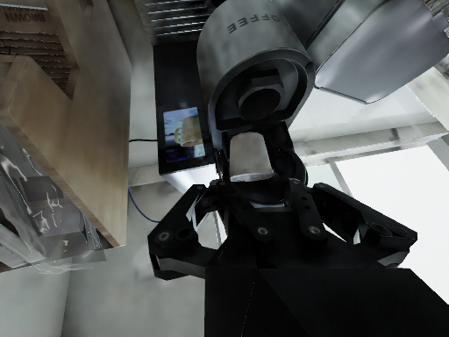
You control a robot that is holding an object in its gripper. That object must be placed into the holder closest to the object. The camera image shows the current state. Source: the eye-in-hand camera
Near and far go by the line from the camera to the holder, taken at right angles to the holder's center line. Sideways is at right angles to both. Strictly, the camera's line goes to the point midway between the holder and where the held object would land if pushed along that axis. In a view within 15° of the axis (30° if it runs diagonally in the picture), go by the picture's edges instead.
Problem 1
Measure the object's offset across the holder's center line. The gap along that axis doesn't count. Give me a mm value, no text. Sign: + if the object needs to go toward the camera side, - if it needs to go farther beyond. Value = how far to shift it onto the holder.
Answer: 4
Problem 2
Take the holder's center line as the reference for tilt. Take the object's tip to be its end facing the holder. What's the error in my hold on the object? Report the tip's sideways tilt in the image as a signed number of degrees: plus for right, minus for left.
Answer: 11°
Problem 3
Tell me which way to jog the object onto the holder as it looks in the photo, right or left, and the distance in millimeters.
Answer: Right, 26 millimeters
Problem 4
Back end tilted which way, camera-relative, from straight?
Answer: Away from the camera.
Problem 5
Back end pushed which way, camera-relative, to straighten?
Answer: Toward the camera.
